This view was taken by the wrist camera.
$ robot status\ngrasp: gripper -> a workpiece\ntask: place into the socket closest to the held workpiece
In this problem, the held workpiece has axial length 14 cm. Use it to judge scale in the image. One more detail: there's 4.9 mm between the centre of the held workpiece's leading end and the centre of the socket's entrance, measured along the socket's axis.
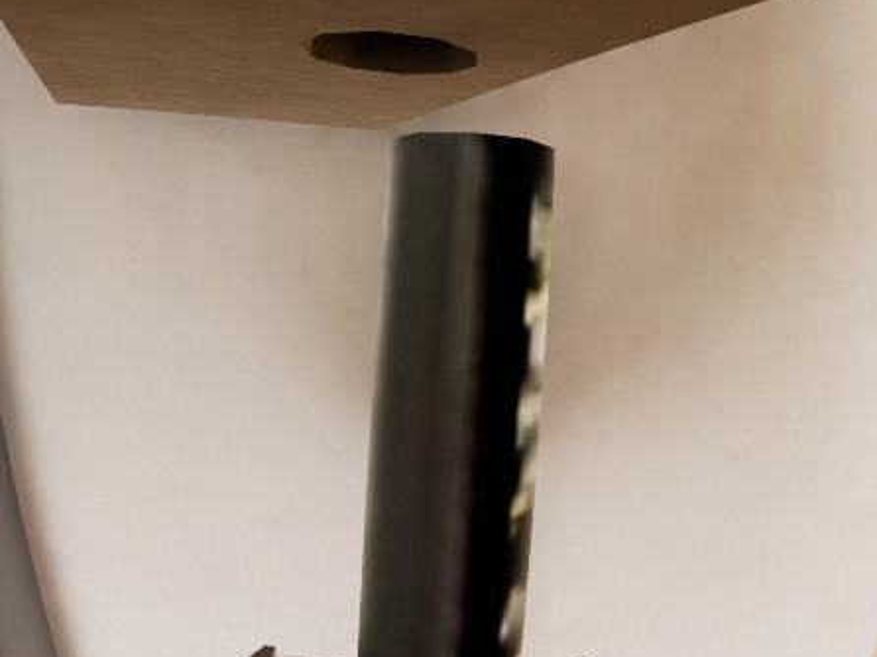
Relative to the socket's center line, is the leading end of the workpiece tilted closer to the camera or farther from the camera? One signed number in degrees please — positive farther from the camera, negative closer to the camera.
-0.9

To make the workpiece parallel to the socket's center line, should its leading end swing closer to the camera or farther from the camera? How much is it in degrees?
Farther, 0.9°

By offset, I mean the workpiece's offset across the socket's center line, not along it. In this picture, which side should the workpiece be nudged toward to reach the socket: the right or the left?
It should be nudged toward the left.

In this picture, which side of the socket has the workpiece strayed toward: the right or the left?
It has strayed toward the right.

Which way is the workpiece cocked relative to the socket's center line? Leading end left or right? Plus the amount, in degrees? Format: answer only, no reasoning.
Left, 0.2°

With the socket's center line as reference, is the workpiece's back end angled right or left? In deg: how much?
Right, 0.2°

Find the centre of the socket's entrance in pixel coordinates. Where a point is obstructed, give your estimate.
[392, 55]

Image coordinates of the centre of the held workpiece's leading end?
[475, 142]

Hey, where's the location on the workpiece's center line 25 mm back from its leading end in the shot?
[448, 565]

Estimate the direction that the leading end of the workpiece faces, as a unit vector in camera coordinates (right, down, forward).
[0.06, -1.00, -0.02]

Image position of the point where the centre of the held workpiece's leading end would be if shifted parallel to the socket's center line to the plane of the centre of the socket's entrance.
[480, 59]
